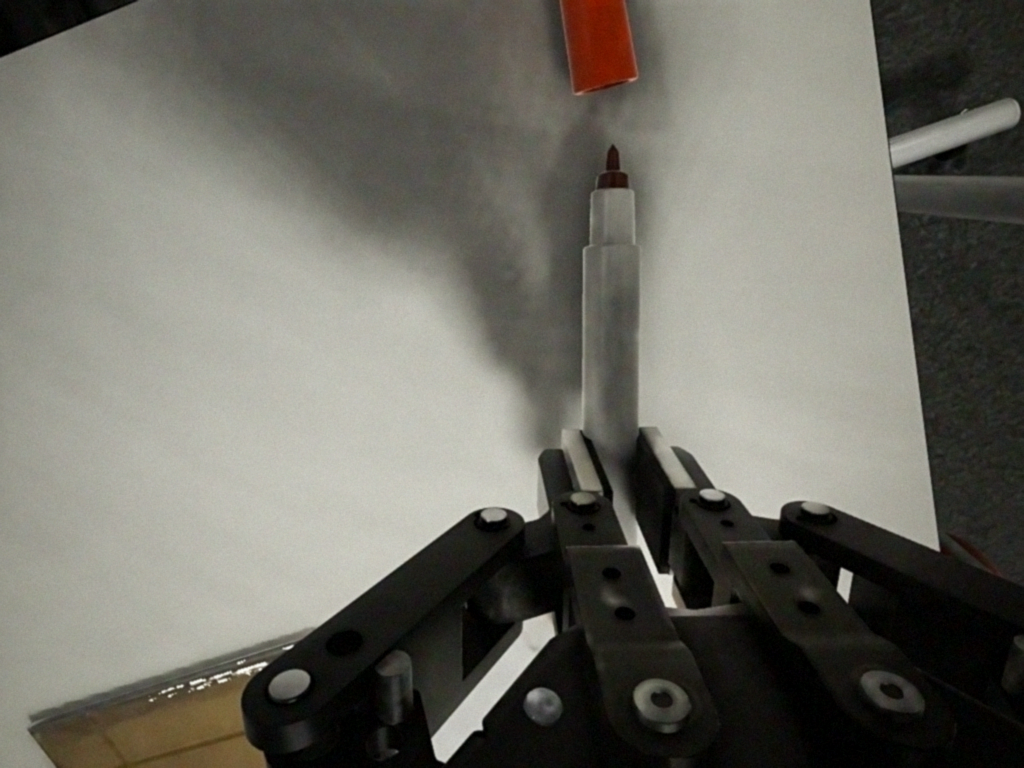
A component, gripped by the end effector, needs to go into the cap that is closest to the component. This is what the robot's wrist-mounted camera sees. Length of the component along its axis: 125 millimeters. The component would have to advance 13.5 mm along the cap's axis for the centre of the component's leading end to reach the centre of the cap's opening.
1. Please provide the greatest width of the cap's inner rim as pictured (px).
49
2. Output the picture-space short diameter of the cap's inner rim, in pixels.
4
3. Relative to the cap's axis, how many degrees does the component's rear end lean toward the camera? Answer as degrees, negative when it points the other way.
+15
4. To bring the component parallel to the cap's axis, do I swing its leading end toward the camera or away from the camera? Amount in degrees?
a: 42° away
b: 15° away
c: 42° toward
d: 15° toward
d
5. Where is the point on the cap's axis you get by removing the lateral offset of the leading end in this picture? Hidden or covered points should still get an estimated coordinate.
(614, 142)
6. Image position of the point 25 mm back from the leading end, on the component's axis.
(612, 243)
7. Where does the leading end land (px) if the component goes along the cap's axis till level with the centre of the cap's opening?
(603, 86)
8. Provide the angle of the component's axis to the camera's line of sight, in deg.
75
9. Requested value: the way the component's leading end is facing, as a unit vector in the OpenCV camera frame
[-0.01, -0.99, -0.11]
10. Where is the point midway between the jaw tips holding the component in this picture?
(607, 460)
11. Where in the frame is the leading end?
(612, 143)
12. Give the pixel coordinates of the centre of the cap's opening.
(605, 86)
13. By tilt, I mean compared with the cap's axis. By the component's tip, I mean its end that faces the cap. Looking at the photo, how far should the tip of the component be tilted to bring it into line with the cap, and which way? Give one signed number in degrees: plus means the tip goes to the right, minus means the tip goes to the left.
-10°
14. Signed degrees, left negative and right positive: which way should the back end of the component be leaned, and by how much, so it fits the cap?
+10°
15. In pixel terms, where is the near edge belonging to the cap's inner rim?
(605, 84)
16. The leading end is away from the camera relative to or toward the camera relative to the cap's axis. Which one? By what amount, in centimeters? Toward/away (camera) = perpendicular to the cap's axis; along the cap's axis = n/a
Can't tell exactly from this view: somewhere between 1.10 cm toward and 0.30 cm away. A closer look or another angle would help.
